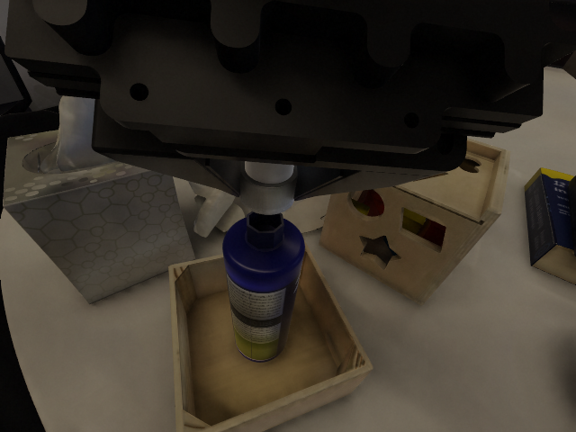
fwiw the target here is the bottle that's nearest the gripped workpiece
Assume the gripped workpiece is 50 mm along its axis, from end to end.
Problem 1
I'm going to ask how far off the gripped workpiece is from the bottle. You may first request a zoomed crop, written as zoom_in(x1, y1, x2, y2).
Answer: zoom_in(180, 150, 310, 280)
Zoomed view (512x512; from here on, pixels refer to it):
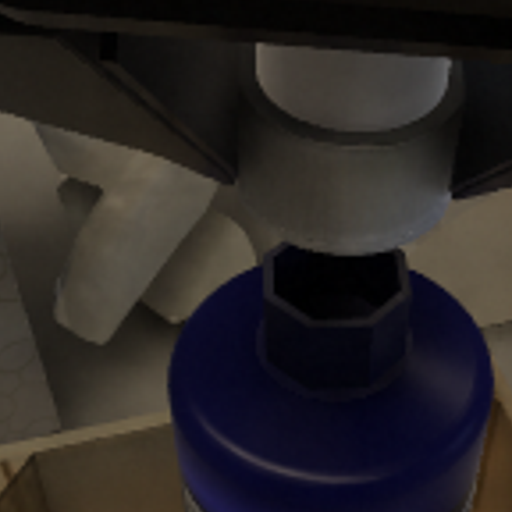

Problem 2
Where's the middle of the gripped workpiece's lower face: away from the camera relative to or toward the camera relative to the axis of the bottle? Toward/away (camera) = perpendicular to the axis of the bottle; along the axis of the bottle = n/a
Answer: Toward

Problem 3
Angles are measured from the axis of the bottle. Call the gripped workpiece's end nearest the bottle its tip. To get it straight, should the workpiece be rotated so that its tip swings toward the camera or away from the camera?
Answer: Toward the camera

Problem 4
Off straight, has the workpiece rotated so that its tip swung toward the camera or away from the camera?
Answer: Away from the camera
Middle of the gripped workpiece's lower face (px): [344, 175]
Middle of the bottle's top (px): [336, 273]
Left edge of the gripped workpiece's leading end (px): [234, 169]
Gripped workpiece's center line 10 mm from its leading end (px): [349, 115]
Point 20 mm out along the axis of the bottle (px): [340, 161]
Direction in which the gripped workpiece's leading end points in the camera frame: [-0.11, 0.67, 0.73]
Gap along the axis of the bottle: 20.0 mm
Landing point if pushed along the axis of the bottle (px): [340, 287]
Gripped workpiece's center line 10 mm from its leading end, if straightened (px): [347, 110]
